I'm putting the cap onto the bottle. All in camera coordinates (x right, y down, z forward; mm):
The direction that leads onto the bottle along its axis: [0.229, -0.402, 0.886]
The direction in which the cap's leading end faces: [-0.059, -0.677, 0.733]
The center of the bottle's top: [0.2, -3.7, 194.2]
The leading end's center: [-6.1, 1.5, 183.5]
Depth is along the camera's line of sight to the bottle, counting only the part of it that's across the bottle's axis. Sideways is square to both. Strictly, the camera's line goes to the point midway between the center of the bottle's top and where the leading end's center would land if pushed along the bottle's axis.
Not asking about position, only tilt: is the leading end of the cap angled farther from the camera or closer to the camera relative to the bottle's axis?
Closer

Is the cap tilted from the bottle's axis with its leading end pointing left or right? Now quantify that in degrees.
Left, 23.1°

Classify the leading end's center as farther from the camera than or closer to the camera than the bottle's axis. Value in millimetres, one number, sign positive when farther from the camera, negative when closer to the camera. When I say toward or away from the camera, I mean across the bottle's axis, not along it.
1.9

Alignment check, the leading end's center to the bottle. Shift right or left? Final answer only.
Right
